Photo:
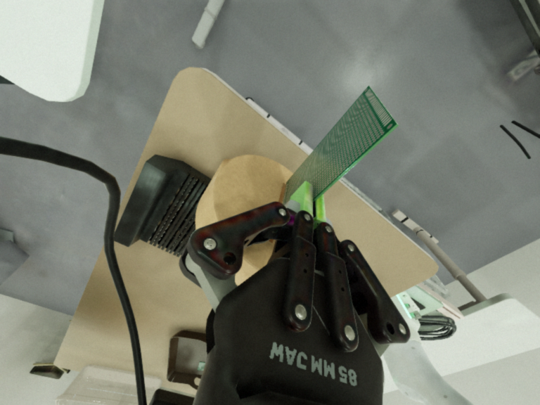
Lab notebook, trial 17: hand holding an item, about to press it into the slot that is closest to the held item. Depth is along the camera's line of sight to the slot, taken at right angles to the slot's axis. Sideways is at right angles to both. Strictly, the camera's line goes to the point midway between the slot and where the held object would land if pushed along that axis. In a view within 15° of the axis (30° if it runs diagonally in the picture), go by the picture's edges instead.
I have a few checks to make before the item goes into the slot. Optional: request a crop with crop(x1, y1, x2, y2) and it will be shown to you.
crop(180, 30, 430, 280)
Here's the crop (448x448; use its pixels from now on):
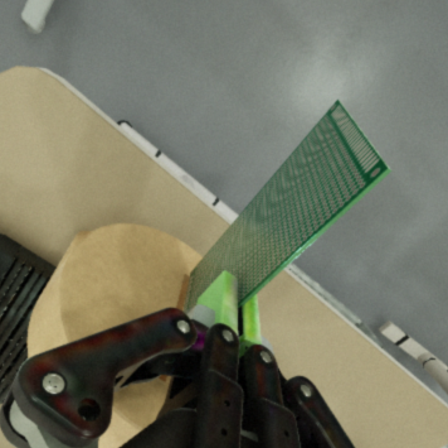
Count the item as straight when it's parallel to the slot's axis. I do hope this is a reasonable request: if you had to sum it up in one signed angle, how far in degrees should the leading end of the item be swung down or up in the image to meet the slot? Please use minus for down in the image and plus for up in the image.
+8°
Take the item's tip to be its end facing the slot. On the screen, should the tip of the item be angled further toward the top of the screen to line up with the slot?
Yes
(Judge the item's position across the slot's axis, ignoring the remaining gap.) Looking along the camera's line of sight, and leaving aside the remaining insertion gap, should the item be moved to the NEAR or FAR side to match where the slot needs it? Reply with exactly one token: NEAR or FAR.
NEAR
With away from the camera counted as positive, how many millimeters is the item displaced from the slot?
3 mm
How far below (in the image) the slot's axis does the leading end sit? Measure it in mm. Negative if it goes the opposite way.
-1
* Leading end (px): (183,313)
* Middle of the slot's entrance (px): (176,320)
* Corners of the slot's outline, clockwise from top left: (184,273), (190,277), (165,382), (158,378)
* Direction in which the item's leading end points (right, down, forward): [-0.49, 0.57, 0.65]
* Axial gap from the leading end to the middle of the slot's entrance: 5 mm
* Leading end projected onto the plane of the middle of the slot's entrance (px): (178,317)
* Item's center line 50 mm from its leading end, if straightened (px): (246,266)
